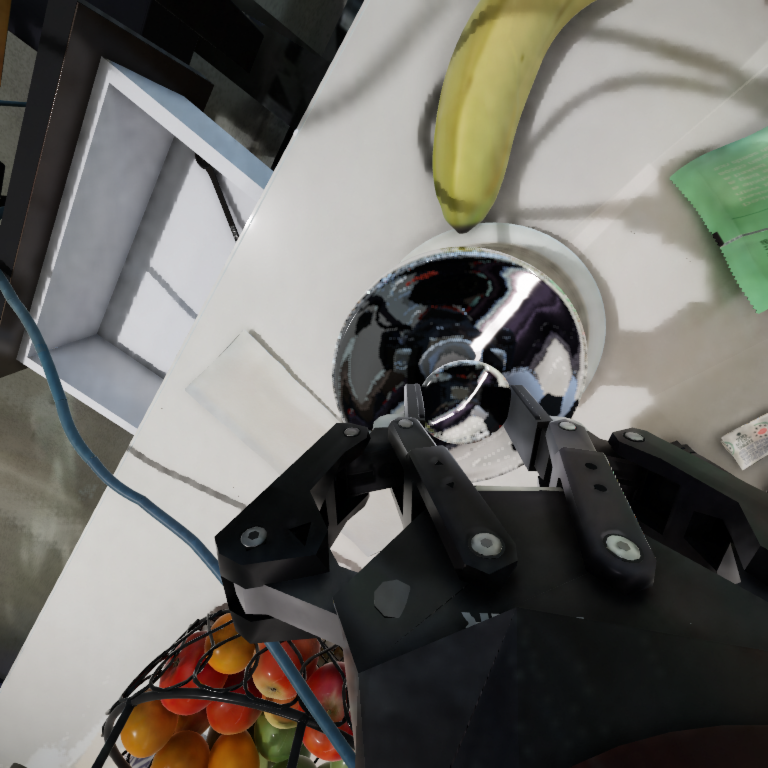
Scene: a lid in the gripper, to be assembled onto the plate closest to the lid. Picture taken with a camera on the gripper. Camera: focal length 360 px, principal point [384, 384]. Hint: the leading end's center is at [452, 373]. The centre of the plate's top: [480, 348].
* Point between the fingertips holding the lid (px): [461, 403]
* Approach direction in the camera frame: [0.13, -0.41, 0.90]
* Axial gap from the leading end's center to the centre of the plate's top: 41.8 mm
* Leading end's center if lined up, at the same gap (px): [488, 373]
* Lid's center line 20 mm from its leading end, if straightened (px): [454, 388]
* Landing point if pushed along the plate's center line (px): [450, 348]
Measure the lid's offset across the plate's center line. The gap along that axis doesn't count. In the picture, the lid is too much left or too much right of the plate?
Too much left
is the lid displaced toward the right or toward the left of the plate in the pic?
toward the left
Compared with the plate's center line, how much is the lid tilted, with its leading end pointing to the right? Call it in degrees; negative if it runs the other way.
-5
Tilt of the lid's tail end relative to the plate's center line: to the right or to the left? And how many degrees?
5 degrees right
